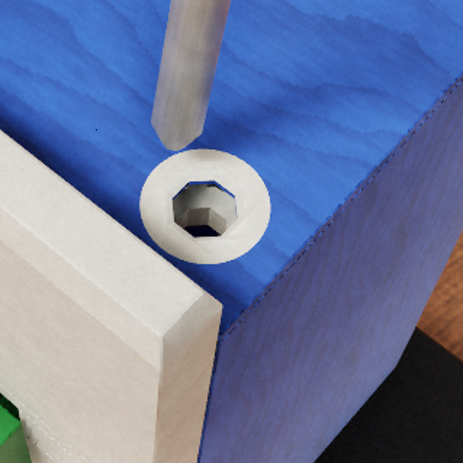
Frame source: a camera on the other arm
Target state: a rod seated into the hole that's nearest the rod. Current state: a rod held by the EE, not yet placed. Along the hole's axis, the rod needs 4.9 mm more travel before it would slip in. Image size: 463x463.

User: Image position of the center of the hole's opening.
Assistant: [204, 205]
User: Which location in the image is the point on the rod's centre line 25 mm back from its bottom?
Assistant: [197, 20]
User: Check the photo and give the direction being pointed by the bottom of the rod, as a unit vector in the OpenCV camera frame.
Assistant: [-0.03, 0.58, 0.82]
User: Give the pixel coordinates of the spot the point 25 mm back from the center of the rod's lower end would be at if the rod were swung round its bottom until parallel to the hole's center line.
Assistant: [181, 40]
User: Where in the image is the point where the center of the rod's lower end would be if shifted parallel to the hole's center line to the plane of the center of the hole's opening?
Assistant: [172, 159]
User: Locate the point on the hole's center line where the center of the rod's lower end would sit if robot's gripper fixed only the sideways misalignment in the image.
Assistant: [206, 188]
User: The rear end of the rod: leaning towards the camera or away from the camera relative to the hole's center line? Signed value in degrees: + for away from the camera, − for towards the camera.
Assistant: 7.8
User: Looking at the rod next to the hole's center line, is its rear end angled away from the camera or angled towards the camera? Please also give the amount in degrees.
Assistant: Away, 7.8°
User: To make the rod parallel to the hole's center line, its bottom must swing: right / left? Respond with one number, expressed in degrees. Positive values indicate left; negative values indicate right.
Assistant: -4.0
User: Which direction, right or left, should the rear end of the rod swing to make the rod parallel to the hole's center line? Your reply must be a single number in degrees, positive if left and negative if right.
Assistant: 4.0
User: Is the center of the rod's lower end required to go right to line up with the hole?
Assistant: Yes
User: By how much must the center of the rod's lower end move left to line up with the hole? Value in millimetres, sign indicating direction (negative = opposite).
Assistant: -5.0
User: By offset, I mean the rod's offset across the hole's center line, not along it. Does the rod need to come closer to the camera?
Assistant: Yes.
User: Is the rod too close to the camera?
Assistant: No.
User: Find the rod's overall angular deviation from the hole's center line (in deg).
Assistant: 8.8°
